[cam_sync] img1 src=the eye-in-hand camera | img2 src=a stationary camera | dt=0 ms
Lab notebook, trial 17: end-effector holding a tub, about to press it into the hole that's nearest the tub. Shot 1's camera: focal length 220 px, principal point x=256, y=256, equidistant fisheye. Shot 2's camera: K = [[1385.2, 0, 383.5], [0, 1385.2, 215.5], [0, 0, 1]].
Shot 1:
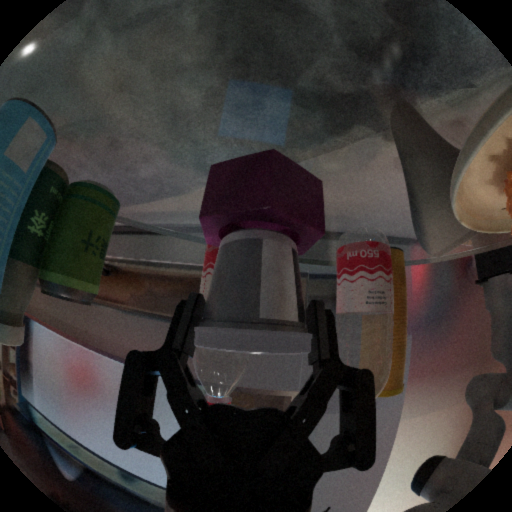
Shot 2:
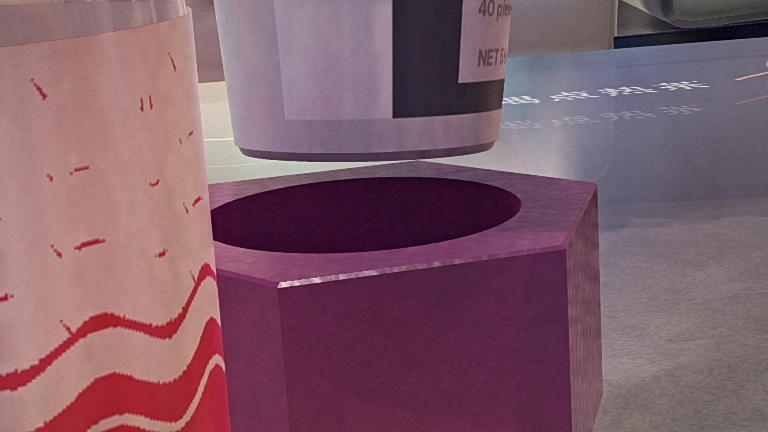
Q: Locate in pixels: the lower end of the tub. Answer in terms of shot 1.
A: x=258, y=246

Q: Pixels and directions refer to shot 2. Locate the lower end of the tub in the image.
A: x=367, y=149

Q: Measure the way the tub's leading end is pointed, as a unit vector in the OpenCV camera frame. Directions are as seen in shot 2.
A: [0.02, 0.99, 0.14]

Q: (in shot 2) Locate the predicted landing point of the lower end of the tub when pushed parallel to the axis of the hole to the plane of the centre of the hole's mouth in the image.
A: x=370, y=197

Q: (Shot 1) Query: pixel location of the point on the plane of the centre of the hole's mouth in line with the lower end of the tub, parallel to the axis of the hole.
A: x=259, y=233

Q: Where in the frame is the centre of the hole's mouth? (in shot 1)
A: x=259, y=239

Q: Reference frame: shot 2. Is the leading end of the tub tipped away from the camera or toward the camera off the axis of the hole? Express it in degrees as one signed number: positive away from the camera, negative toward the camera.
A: -5

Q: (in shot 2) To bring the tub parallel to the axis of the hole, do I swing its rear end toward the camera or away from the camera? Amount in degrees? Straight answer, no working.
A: 5 deg toward

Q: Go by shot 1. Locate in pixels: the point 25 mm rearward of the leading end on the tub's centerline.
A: x=256, y=281

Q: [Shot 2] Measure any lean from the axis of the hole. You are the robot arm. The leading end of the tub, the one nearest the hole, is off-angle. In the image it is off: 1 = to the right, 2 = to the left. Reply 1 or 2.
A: 2

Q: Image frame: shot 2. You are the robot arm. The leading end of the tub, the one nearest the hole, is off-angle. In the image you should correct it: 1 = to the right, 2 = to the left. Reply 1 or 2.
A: 1

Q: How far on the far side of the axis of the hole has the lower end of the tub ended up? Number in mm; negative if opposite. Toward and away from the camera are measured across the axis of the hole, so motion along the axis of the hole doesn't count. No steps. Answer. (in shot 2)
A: 11.4

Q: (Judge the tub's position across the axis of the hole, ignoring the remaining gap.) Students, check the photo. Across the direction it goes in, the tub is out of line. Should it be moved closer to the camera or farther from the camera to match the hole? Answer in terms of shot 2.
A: Closer

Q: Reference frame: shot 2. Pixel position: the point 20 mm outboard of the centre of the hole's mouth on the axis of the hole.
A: x=353, y=106

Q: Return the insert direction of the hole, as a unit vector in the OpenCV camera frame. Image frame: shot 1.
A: [0.08, -0.95, 0.30]

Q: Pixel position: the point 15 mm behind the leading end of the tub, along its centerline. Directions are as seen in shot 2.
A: x=365, y=72

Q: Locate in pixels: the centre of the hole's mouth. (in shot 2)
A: x=360, y=210

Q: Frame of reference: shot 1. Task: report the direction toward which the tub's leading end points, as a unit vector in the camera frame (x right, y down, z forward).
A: [0.06, -0.92, 0.39]

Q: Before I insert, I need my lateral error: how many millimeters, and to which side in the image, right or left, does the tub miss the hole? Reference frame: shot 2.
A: 2.2 mm, right

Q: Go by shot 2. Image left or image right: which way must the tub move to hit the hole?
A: Image left

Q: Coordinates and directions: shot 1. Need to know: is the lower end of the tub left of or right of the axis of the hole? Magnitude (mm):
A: 0.0 mm
